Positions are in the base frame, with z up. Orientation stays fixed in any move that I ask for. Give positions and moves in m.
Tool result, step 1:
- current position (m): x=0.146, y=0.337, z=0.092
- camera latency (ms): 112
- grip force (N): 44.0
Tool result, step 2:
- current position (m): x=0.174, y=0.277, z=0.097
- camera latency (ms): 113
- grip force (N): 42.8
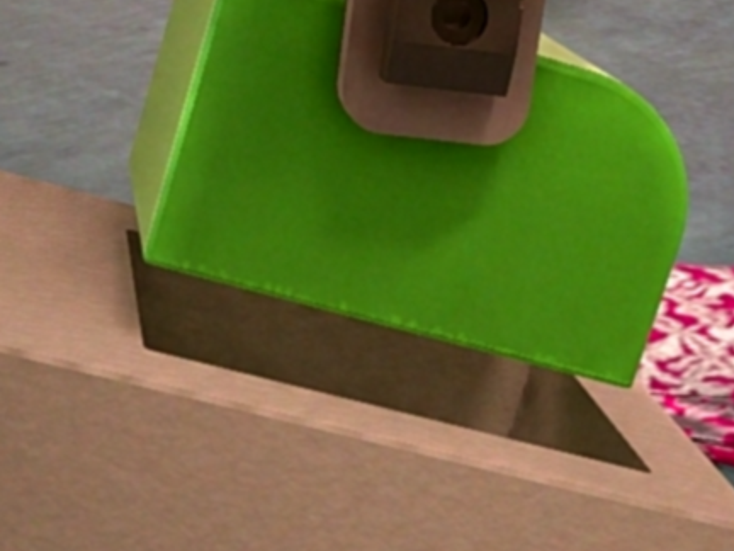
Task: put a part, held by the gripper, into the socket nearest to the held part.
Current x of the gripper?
0.174 m

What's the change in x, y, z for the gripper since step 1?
x=0.028, y=-0.060, z=0.005
